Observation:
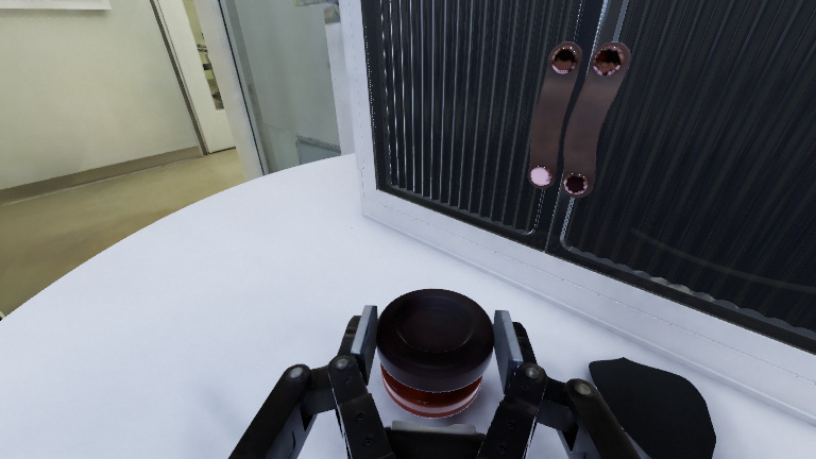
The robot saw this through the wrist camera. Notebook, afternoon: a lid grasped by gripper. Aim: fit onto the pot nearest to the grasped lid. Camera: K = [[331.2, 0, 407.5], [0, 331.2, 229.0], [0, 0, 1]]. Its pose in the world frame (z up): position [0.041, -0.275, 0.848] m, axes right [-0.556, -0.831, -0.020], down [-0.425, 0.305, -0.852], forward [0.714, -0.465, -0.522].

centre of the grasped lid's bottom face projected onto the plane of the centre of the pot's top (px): (433, 364)
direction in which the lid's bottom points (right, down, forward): [0.03, 0.89, 0.45]
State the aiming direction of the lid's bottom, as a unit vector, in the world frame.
[-0.08, 0.04, -1.00]
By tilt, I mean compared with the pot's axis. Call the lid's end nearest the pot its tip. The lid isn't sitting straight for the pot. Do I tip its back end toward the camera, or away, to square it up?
Toward
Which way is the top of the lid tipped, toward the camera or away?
away
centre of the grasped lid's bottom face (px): (433, 343)
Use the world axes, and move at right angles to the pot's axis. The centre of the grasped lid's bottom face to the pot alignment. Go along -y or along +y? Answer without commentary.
-y
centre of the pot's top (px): (431, 354)
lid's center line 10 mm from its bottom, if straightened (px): (434, 331)
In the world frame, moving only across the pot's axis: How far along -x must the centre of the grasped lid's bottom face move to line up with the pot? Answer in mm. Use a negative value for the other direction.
-6.0
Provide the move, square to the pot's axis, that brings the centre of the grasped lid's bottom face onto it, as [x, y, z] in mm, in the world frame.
[6.0, -3.5, 0.0]
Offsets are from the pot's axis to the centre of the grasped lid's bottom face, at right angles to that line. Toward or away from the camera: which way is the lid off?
Toward the camera
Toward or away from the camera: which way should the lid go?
Away from the camera
